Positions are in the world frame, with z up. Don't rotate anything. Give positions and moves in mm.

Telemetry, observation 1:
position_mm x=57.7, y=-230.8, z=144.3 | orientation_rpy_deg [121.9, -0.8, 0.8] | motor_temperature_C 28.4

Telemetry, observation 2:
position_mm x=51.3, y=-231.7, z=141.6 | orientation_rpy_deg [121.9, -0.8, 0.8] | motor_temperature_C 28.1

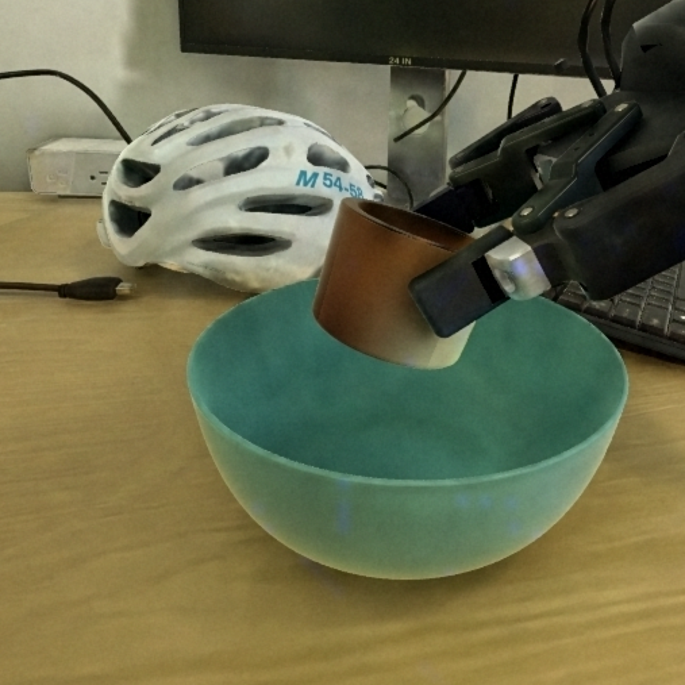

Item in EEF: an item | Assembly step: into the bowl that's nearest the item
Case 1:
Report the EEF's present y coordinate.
-231.7 mm
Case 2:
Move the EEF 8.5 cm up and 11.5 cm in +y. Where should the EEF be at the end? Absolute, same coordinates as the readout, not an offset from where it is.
x=51.3, y=-116.7, z=226.6
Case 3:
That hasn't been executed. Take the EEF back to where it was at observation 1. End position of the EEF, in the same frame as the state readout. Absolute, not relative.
x=57.7, y=-230.8, z=144.3
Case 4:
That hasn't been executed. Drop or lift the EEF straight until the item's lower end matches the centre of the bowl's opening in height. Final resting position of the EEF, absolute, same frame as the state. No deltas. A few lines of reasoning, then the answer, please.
Now at x=51.3, y=-231.7, z=141.6
Move by x=0.0, y=0.0, z=-9.3
x: 51.3 + 0.0 = 51.3
y: -231.7 + 0.0 = -231.7
z: 141.6 - 9.3 = 132.3
=> x=51.3, y=-231.7, z=132.3
